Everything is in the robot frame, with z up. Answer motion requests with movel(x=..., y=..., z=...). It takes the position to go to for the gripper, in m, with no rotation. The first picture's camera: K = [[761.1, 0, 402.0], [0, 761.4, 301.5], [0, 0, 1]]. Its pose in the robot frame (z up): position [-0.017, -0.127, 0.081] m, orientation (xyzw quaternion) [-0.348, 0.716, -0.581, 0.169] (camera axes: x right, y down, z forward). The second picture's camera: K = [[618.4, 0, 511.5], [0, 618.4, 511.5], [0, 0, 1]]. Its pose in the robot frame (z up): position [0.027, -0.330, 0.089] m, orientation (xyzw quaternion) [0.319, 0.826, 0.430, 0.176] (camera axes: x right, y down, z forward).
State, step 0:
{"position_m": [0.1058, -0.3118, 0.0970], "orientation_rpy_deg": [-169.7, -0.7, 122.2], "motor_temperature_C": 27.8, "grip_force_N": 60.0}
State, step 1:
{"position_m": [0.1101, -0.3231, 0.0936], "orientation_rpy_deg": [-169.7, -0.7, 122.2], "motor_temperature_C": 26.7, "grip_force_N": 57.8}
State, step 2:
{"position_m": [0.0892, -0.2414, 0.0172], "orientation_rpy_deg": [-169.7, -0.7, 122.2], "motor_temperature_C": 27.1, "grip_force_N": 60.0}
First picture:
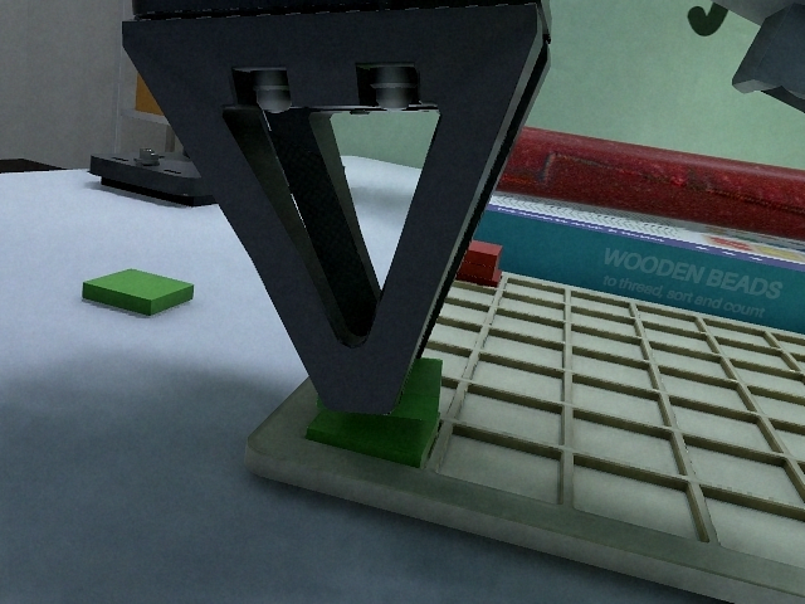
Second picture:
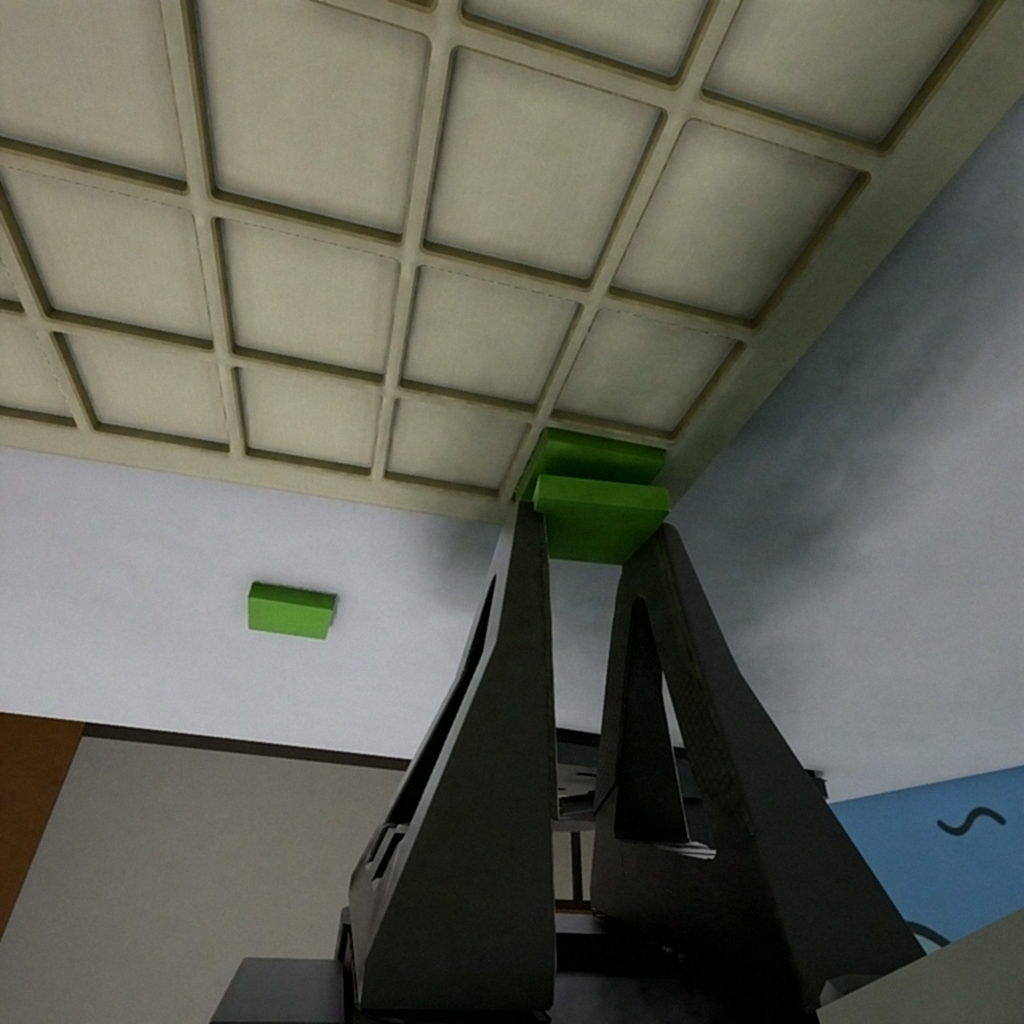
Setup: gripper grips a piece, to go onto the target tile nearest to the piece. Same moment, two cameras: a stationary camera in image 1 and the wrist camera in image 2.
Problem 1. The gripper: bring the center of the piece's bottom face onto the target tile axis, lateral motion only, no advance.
movel(x=0.0894, y=-0.2415, z=0.0172)

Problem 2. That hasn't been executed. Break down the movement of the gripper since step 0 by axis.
[-0.0166, 0.0704, -0.0798]
